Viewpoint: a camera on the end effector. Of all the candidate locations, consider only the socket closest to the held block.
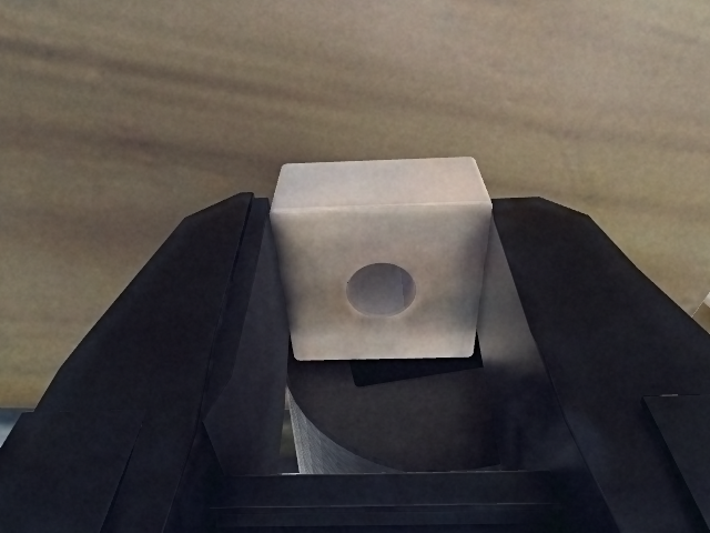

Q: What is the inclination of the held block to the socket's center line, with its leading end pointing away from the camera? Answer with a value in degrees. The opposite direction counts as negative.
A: 1
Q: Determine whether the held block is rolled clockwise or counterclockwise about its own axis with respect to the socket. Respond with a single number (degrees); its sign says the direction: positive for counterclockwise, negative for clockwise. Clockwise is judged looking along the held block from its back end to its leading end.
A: -11
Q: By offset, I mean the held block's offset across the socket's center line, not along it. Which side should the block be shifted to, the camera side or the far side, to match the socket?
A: The far side, 3 mm.
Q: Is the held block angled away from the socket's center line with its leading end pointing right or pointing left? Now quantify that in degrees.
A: 0 degrees
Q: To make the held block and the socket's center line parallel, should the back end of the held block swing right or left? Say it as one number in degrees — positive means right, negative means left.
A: 0
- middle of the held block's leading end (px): (381, 329)
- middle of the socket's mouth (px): (432, 339)
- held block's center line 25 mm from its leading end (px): (380, 205)
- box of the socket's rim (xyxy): [340, 299, 533, 387]
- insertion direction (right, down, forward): [0.03, 0.81, 0.58]
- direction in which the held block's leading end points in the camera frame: [0.04, 0.81, 0.59]
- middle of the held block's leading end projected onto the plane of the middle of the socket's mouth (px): (382, 347)
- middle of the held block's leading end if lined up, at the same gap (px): (433, 322)
